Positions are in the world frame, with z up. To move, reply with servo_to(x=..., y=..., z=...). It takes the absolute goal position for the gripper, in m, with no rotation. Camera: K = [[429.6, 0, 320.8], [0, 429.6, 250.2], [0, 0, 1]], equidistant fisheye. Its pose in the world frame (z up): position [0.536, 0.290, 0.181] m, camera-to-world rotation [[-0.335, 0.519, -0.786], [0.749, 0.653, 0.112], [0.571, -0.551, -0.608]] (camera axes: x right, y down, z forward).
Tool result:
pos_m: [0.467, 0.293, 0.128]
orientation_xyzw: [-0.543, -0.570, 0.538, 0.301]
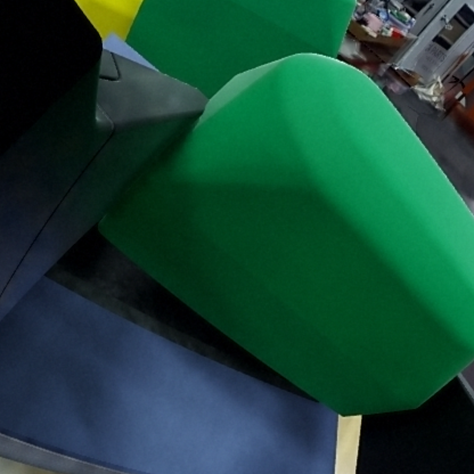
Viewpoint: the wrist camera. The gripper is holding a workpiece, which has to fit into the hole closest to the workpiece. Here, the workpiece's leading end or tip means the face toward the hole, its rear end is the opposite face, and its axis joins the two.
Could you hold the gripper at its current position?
servo_to(x=0.467, y=0.293, z=0.128)
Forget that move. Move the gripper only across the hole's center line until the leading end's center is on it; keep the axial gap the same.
servo_to(x=0.468, y=0.288, z=0.130)
